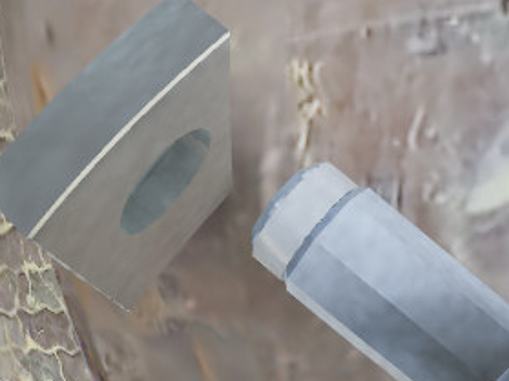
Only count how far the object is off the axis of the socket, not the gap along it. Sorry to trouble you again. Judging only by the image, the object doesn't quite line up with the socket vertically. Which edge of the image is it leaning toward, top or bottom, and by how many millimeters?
Top, 14.6 mm

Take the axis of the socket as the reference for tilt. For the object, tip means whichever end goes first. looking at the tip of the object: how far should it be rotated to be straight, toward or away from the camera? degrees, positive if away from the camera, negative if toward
-4°
